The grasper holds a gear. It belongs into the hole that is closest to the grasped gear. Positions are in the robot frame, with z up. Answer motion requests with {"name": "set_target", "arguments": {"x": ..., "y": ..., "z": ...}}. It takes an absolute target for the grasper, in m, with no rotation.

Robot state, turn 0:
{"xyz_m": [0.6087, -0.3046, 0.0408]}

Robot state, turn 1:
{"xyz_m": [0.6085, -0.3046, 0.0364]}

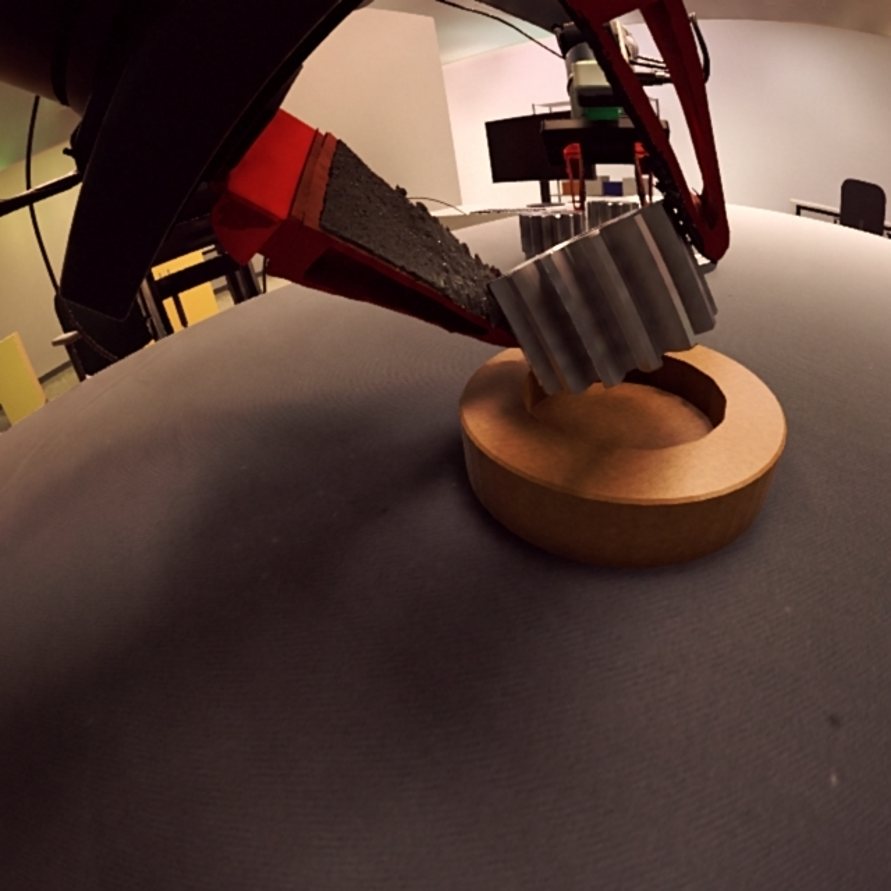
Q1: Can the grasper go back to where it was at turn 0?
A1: {"name": "set_target", "arguments": {"x": 0.6087, "y": -0.3046, "z": 0.0408}}
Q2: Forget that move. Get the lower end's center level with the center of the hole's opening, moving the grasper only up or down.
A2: {"name": "set_target", "arguments": {"x": 0.6085, "y": -0.3046, "z": 0.0258}}
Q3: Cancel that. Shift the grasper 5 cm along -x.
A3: {"name": "set_target", "arguments": {"x": 0.5585, "y": -0.3046, "z": 0.0364}}
